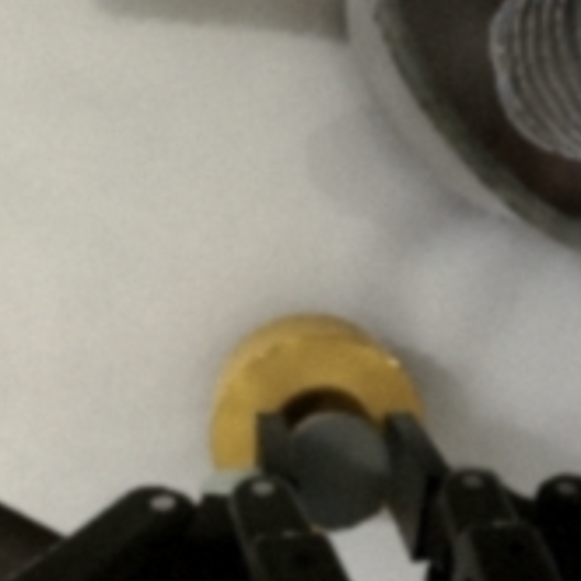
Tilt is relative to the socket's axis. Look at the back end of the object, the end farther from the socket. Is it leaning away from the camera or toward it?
Toward it

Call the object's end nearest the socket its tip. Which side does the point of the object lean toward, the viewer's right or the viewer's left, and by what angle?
The viewer's left, 7°

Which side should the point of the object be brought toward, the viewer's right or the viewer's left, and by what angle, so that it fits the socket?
The viewer's right, 7°

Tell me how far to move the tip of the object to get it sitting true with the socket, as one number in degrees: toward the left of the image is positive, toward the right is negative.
-7°
